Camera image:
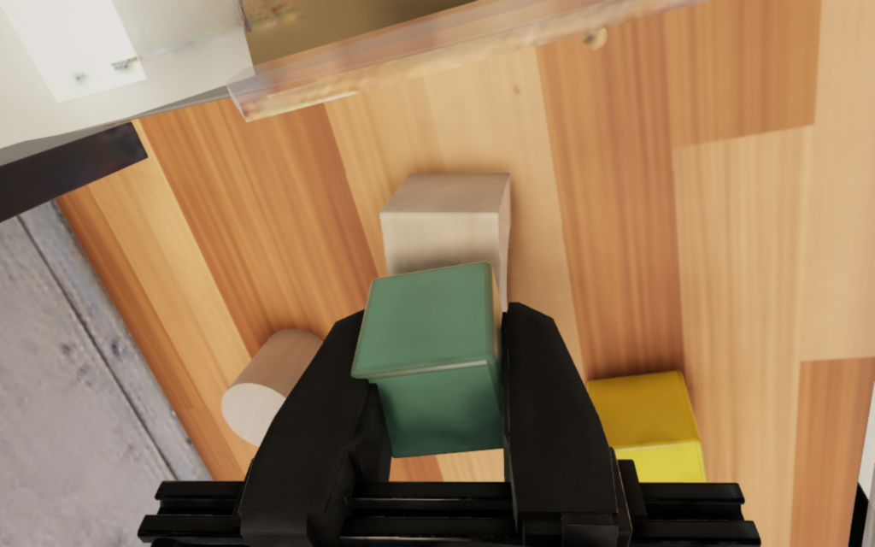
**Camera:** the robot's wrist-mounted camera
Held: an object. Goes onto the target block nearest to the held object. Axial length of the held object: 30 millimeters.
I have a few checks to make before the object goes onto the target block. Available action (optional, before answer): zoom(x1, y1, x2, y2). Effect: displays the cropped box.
zoom(350, 70, 780, 500)
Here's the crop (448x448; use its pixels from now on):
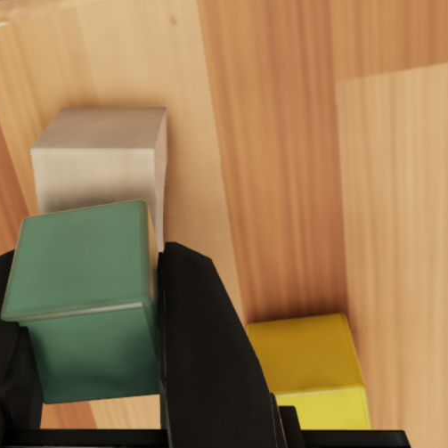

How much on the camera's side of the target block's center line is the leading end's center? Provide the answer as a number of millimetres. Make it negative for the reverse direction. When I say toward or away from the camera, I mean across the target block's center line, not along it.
8.3

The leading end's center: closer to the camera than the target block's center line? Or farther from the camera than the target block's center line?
closer

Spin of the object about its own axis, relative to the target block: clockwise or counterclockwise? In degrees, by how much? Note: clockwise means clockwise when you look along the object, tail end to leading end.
counterclockwise, 8°

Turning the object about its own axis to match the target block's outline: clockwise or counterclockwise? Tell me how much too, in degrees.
clockwise, 8°

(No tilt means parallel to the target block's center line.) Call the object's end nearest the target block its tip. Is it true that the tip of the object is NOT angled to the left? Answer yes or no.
no

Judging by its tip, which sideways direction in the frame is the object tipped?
Left

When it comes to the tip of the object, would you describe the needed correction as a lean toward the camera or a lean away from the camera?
Away

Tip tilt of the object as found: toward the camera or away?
As found, the tip is tilted 7° toward the camera.

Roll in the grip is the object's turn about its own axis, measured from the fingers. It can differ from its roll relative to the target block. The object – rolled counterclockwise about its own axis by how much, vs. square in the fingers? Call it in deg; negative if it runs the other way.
9

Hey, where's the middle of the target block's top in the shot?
(99, 262)

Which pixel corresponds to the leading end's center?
(97, 252)

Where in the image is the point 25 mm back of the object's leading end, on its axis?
(91, 339)

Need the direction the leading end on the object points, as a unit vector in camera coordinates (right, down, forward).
[0.06, -0.62, 0.78]

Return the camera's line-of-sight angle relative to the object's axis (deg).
43°

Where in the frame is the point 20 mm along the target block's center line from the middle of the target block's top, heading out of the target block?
(82, 312)

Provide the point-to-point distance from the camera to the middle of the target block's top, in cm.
14.3 cm

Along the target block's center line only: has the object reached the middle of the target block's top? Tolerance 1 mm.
no

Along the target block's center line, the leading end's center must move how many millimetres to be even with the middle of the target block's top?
8.4 mm

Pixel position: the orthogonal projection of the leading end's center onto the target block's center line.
(92, 281)

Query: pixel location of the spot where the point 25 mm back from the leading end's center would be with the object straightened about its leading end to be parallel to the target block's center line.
(71, 321)

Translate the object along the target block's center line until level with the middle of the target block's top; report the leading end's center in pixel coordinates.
(104, 234)
